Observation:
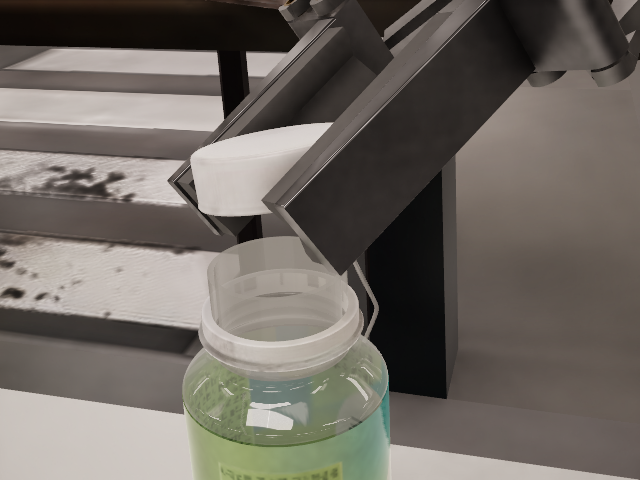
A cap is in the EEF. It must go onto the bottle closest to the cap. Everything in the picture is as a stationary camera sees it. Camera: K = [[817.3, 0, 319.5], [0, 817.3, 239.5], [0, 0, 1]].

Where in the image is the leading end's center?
(282, 191)
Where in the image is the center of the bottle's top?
(277, 266)
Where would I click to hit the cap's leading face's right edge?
(365, 177)
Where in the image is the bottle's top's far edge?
(275, 236)
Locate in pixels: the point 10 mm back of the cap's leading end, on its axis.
(275, 150)
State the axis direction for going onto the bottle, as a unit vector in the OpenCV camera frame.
[0.04, 0.90, 0.43]
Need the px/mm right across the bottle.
4.0
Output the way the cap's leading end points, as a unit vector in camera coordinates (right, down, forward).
[0.16, 0.95, 0.27]
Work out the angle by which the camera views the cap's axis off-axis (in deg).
78°
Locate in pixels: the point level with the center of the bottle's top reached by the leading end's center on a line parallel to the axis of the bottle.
(287, 262)
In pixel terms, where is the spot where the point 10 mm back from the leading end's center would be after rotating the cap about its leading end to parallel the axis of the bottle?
(279, 152)
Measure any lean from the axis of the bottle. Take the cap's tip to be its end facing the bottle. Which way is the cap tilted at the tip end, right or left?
Right
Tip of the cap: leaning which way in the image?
Right
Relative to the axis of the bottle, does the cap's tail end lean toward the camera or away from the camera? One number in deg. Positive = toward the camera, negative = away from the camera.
-10
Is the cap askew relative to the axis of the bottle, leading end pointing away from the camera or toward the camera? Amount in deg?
Toward, 10°
